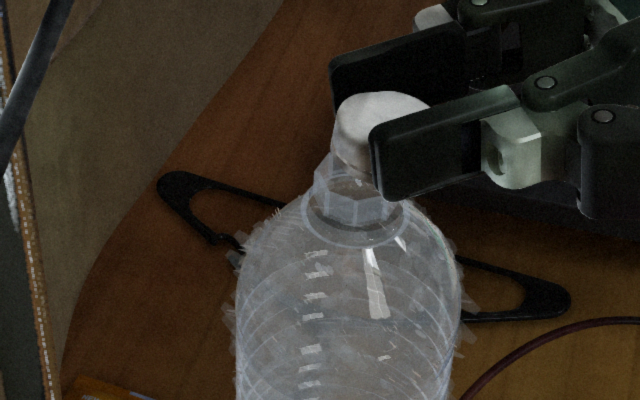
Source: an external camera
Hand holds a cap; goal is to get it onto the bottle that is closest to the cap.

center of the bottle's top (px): (358, 174)
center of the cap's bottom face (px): (383, 154)
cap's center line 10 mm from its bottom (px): (389, 123)
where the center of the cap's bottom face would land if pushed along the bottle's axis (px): (382, 161)
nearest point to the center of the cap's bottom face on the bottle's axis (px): (358, 167)
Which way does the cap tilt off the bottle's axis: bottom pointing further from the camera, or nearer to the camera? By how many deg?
nearer, 4.5 degrees
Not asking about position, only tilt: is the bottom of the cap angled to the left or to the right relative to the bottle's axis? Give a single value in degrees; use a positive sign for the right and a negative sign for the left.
-4.3
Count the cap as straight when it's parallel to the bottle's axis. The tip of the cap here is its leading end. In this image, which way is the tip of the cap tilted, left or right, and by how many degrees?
Left, 4.3 degrees
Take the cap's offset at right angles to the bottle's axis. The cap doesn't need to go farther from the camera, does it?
No, it doesn't.
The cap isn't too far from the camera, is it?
Yes, it is.
